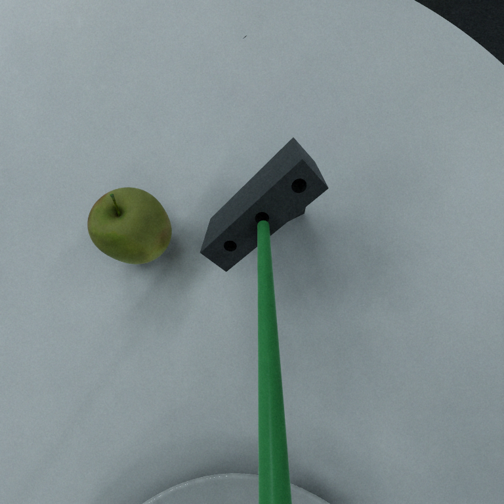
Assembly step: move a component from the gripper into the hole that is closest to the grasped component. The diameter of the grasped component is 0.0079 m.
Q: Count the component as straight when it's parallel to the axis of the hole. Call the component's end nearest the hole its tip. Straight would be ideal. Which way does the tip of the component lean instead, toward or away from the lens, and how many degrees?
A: Away from the lens, 2°
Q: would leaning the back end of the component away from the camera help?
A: yes
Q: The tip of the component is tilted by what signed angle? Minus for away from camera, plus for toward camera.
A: -2°
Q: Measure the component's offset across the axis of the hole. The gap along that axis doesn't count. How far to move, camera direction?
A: 2.7 mm toward the camera.
